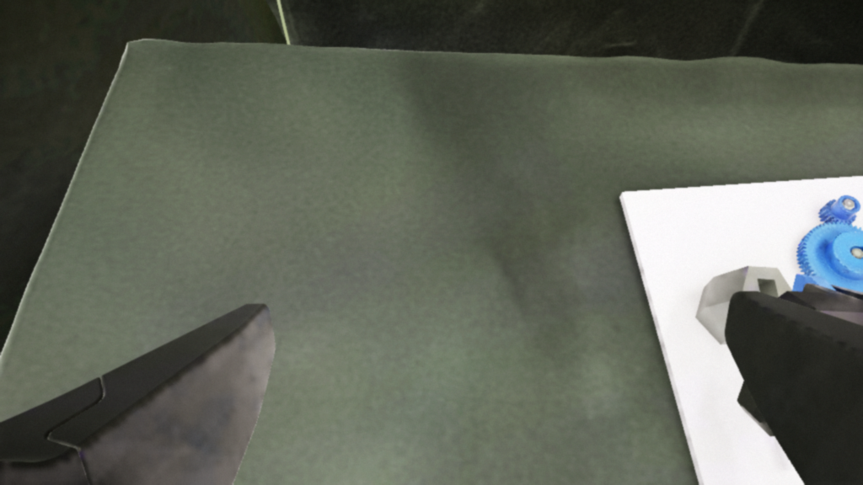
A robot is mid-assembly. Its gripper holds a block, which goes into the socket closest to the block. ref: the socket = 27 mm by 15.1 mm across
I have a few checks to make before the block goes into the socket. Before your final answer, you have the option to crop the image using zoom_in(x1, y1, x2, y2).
zoom_in(740, 230, 840, 330)
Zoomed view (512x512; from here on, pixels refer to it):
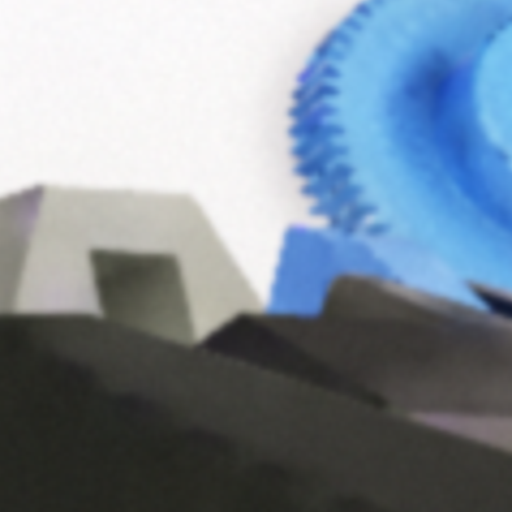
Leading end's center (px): (291, 300)
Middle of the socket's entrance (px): (156, 356)
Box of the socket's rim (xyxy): [87, 248, 225, 464]
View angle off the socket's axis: 51°
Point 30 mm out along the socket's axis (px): (375, 301)
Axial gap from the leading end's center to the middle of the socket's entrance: 19 mm
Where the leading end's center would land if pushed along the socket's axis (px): (156, 335)

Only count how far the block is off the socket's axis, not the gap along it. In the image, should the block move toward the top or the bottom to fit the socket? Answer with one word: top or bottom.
bottom

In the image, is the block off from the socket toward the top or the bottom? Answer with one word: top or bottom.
top

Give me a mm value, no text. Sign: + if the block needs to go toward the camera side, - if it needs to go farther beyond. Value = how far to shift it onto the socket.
1

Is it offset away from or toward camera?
Away

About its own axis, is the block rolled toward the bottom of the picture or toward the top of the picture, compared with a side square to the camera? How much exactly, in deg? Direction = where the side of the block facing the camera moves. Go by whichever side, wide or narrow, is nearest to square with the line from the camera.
Down, 15°

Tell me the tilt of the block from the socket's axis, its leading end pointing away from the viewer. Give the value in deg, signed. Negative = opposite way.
16

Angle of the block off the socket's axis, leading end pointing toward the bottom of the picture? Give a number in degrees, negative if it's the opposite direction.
-28

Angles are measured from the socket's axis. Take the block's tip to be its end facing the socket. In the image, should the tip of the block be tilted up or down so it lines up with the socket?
down
